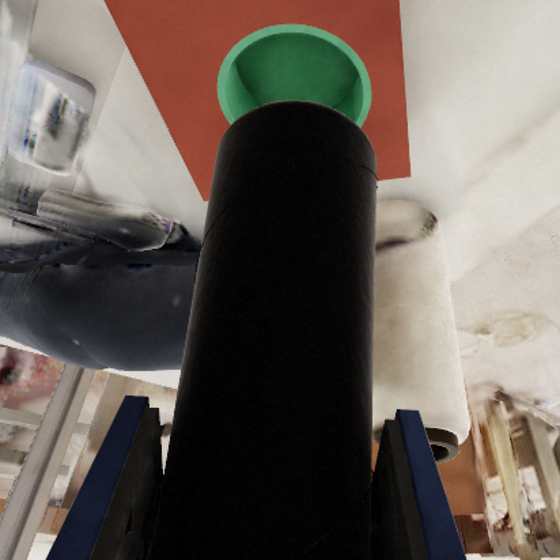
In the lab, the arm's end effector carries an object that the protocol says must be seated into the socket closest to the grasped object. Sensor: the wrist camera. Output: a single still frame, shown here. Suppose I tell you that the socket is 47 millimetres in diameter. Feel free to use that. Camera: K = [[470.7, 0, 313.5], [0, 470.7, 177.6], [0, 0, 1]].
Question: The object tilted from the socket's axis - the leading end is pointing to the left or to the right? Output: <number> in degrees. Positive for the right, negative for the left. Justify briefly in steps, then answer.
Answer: Leading end at (297, 158)
50 mm back along its center line: (283, 311)
If it were straight, that would be at (285, 309)
The difference has a component of 2.5 px to the left
At about 4.62 px/mm, that's 2.5 / 4.62 = 0.5 mm
Its rear end leans asin(0.5 / 50) = 1° that way, so its leading end points to the right
So: 1
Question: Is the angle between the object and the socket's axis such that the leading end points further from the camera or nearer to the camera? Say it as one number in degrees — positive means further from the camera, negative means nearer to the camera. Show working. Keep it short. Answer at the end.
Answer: If it were straight, the object would be seen about 41° from end-on
It's seen about 42° from end-on
Its rear end leans 42 - 41 = 1° further from the camera, so its leading end points nearer to the camera
So: -1
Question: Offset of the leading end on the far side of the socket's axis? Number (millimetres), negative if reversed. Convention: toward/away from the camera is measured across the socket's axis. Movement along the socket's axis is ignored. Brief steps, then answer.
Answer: Leading end at (297, 158), socket at (294, 97)
Gap along the axis ≈ 31.2 mm
Pushed straight in, it lands at (302, 99)
Its miss has a component of 1.2 px further from the camera
Scale that way ≈ 2.47 px/mm
Offset = 1.2 / 2.47 = 0.5 mm
So: 0.5
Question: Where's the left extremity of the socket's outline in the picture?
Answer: (224, 90)
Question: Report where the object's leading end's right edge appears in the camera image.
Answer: (370, 165)
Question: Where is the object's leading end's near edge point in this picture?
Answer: (303, 97)
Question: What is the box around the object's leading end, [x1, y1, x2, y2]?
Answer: [223, 97, 371, 208]
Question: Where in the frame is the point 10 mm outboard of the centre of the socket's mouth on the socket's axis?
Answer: (293, 114)
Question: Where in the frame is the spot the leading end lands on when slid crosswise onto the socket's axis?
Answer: (289, 156)
